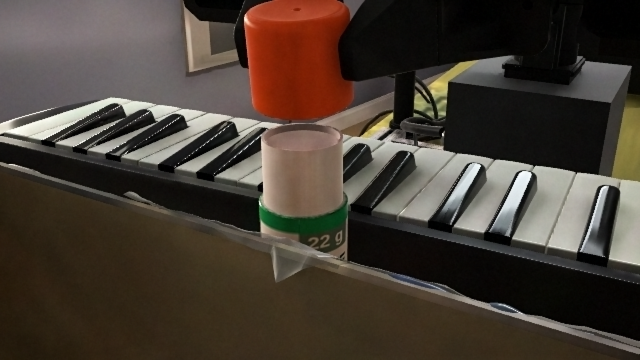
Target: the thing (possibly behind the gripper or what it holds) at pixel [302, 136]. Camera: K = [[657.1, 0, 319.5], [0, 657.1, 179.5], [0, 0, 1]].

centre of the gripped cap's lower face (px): [303, 99]
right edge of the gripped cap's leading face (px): [353, 96]
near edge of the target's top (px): [302, 151]
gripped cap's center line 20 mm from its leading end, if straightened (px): [301, 20]
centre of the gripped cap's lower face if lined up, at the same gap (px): [301, 88]
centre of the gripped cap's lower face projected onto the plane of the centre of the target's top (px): [304, 149]
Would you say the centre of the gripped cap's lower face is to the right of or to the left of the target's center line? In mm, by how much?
right, 0.5 mm
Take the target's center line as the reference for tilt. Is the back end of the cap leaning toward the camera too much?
Yes
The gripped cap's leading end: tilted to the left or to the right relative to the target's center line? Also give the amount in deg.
right, 3°
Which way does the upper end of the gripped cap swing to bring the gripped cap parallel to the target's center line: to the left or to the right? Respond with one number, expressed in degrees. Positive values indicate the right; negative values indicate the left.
3
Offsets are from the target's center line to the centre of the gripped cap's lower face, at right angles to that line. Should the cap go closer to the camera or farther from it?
Farther
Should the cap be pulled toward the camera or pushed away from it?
pushed
